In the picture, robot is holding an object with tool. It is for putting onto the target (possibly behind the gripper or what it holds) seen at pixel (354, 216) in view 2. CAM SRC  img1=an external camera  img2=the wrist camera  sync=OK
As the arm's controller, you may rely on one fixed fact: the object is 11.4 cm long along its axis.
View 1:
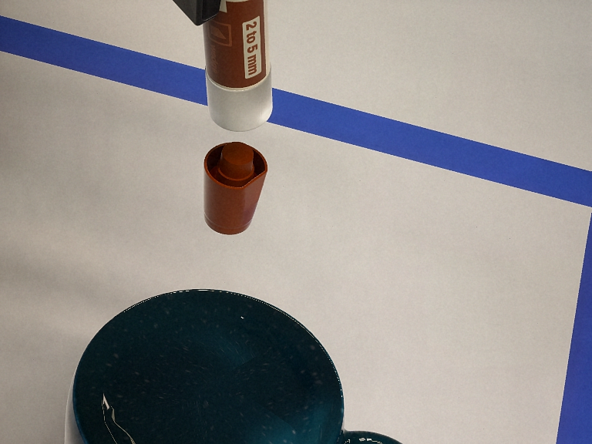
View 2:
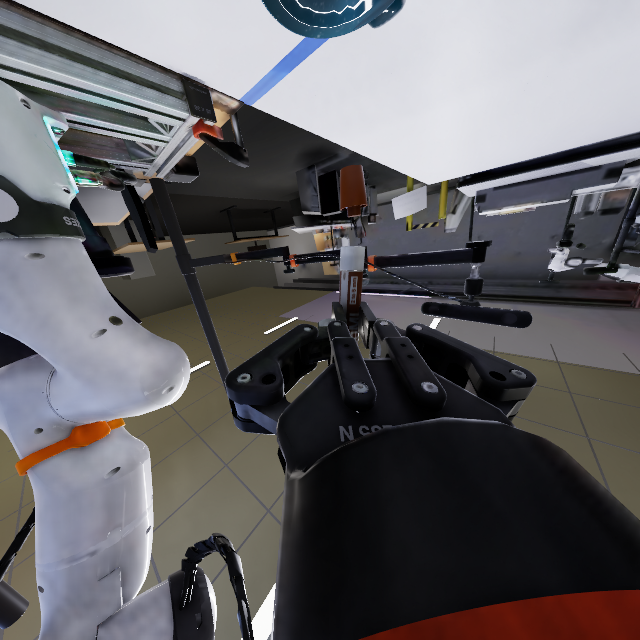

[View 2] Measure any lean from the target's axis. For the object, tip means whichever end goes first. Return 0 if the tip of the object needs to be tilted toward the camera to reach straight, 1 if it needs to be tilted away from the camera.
0
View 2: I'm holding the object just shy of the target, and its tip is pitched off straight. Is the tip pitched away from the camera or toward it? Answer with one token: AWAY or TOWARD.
AWAY
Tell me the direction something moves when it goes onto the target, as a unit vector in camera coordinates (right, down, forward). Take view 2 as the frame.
[-0.13, -0.93, -0.35]
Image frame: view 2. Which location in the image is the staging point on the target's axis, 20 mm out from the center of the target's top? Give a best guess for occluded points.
x=356, y=246
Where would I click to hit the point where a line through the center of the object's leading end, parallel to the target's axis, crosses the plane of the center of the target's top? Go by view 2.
x=350, y=216
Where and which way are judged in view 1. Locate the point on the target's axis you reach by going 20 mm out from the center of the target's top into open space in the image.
x=245, y=103
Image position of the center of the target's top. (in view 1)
x=237, y=152
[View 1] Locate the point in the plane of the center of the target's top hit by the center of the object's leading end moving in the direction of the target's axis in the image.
x=232, y=157
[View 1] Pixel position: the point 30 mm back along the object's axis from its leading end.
x=236, y=31
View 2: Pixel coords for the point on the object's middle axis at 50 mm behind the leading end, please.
x=349, y=312
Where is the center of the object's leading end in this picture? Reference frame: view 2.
x=352, y=246
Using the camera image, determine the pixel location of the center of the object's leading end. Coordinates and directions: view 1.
x=240, y=108
